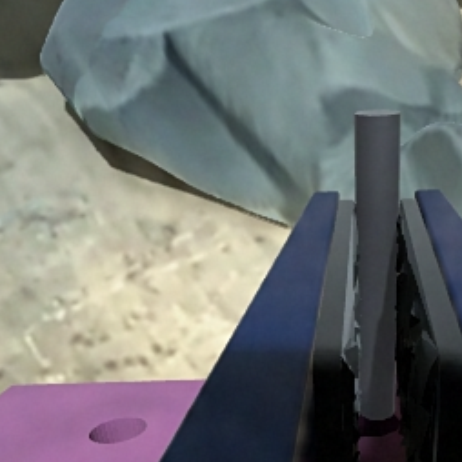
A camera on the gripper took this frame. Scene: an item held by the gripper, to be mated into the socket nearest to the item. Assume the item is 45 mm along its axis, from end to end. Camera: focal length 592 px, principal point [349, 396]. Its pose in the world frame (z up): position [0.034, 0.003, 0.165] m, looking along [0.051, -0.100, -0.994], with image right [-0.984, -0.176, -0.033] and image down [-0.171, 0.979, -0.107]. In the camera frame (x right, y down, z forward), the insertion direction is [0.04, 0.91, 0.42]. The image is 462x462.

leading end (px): [376, 410]
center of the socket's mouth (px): [372, 422]
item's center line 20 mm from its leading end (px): [377, 297]
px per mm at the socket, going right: 6.2
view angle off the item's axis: 57°

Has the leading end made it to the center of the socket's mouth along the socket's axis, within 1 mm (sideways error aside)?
yes
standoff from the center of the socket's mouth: 0.7 mm
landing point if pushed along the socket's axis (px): [377, 413]

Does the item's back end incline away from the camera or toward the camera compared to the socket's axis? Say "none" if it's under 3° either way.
toward

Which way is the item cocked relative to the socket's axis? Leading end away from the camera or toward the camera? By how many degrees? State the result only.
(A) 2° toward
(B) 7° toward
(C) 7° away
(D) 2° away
C

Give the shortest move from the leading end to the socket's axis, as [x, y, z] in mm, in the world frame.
[0.6, 1.8, 2.7]

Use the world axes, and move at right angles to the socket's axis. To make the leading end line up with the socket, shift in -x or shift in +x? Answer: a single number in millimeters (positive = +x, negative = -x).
0.6

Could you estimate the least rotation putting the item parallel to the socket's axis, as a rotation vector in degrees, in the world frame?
[7, 2, 1]

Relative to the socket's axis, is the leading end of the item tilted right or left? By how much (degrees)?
left, 1°

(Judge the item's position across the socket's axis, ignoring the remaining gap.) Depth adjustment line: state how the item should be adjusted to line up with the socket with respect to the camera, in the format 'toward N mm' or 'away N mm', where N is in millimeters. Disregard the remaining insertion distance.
toward 3.2 mm

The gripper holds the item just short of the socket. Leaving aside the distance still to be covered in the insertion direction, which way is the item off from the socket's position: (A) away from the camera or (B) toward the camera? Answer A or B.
A
